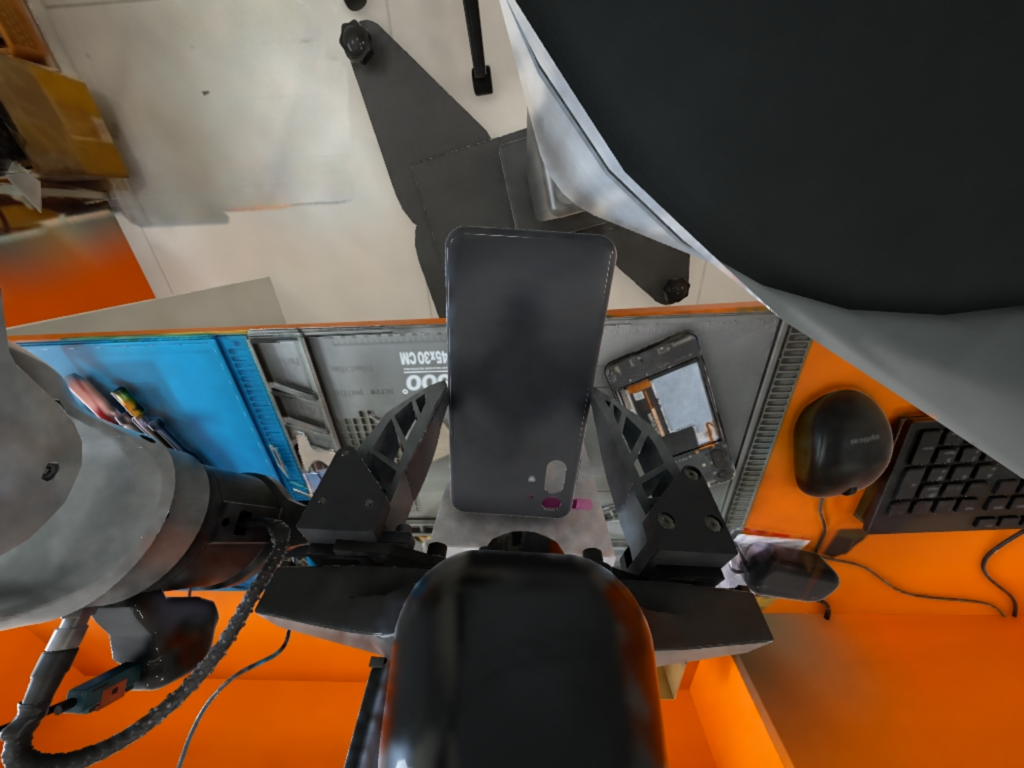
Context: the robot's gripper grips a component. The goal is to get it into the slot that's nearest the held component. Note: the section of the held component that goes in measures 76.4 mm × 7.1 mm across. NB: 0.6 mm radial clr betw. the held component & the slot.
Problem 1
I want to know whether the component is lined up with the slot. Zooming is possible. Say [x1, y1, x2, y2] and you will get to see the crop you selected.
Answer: [210, 110, 710, 610]
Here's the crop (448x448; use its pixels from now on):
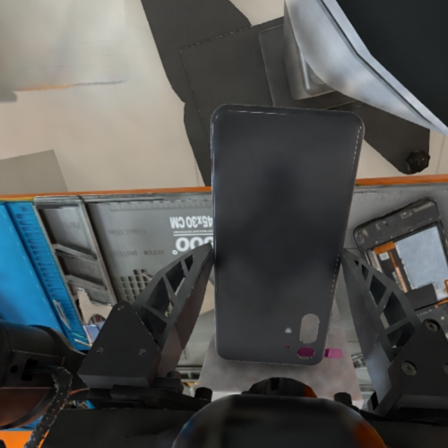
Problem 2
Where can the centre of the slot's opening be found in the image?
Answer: (279, 349)
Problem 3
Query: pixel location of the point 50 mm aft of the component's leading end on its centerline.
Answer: (273, 303)
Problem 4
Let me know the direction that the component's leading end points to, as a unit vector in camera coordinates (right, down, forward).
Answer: [-0.06, 0.91, 0.41]
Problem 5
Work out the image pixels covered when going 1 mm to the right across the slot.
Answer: 1.3
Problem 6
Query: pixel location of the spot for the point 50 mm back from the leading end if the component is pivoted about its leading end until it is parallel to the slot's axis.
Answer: (273, 304)
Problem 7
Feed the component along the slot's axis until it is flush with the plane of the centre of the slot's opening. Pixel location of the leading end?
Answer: (268, 363)
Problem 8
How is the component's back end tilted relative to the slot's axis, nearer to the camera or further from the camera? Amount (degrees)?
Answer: further, 2°
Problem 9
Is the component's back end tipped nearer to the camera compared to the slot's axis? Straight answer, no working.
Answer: no
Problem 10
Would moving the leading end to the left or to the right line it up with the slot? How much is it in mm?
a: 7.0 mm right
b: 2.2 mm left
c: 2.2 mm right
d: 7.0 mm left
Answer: a
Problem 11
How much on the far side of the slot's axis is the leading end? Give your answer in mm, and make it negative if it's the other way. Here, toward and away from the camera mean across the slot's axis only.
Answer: -14.5
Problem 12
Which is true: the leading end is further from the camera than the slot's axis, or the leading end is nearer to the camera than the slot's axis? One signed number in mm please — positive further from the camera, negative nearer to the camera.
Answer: -14.5
